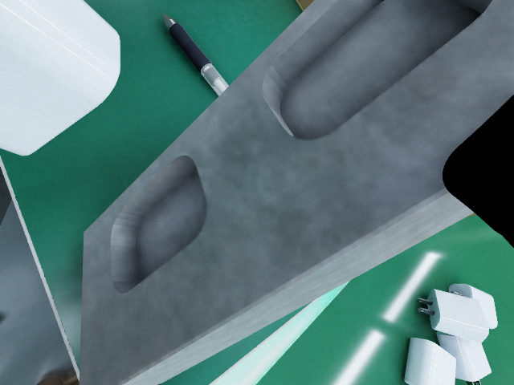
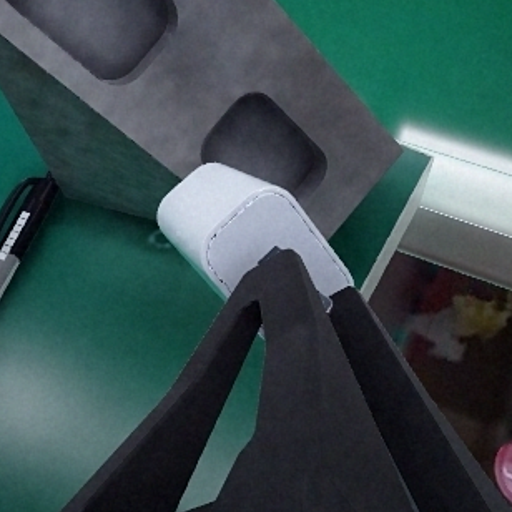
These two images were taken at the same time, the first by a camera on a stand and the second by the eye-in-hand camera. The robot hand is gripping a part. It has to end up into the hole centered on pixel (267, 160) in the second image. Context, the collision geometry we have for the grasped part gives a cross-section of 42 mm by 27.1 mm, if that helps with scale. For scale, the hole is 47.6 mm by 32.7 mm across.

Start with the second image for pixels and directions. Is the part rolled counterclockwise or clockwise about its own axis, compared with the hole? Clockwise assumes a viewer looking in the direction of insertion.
clockwise

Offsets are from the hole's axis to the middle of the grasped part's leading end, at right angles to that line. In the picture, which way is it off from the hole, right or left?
left

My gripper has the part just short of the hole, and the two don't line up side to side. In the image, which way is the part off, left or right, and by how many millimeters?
Left, 28.2 mm

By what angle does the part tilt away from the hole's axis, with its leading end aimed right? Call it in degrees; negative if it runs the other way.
1

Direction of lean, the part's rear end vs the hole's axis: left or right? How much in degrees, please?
1° left

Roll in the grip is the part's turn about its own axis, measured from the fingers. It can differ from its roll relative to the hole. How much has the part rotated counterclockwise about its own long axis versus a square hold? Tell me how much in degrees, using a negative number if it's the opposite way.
-10

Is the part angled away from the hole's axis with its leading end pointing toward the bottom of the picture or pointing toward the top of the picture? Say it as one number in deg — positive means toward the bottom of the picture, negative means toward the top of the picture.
9

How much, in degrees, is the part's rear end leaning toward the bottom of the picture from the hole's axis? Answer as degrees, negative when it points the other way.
-9

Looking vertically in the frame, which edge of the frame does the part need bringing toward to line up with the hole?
The top edge

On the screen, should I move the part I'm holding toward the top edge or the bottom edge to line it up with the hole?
top
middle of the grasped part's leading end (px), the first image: (69, 95)
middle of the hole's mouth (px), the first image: (151, 222)
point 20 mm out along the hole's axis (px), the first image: (86, 207)
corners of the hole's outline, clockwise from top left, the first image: (109, 221), (189, 144), (214, 224), (112, 303)
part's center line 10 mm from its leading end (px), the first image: (26, 69)
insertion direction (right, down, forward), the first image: [0.56, 0.30, 0.77]
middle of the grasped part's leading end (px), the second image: (224, 233)
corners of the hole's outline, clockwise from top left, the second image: (252, 79), (336, 165), (279, 231), (188, 155)
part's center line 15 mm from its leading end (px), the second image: (241, 245)
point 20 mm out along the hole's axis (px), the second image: (292, 177)
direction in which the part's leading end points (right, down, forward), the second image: [-0.40, -0.22, 0.89]
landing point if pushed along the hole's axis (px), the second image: (191, 199)
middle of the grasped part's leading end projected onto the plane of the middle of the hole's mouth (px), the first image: (163, 144)

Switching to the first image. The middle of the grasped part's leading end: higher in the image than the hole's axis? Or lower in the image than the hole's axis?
higher
